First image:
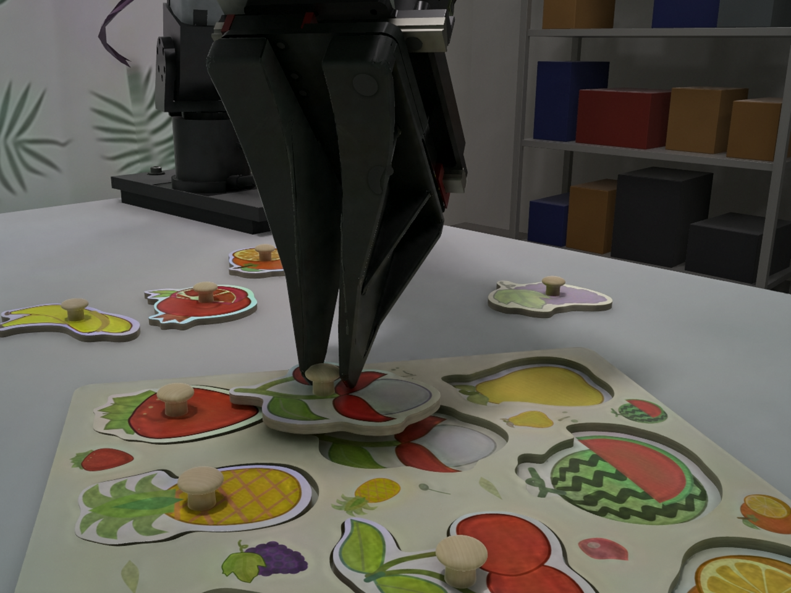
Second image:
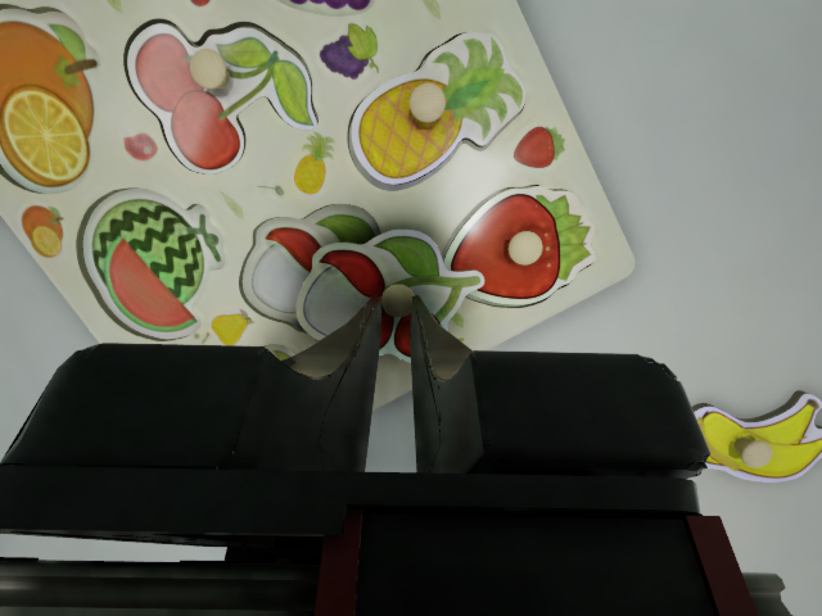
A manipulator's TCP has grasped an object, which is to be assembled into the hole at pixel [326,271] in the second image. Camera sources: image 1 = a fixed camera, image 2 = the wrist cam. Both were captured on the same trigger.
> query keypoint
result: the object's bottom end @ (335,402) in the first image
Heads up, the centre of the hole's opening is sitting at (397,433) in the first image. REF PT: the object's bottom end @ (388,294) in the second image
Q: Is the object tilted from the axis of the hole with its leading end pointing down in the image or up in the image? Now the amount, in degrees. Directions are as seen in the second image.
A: 1 deg down
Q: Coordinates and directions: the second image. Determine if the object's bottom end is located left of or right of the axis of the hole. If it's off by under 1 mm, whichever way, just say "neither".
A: Right
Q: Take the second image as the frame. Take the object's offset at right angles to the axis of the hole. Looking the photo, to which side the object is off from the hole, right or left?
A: Right
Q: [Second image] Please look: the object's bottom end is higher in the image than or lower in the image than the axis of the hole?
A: Lower
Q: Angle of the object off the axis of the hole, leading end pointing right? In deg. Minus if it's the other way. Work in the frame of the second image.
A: -1
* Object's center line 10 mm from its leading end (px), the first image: (334,377)
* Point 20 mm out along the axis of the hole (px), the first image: (397,380)
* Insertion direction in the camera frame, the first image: [-0.01, 0.96, 0.29]
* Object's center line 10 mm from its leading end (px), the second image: (387,299)
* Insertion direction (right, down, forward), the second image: [0.02, -0.22, 0.98]
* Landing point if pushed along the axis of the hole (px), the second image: (389,292)
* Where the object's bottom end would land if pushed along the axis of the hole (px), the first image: (335,413)
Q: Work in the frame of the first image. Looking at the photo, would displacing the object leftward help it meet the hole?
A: No
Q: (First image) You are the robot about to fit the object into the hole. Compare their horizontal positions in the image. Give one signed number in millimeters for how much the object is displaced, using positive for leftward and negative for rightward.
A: +22.4 mm
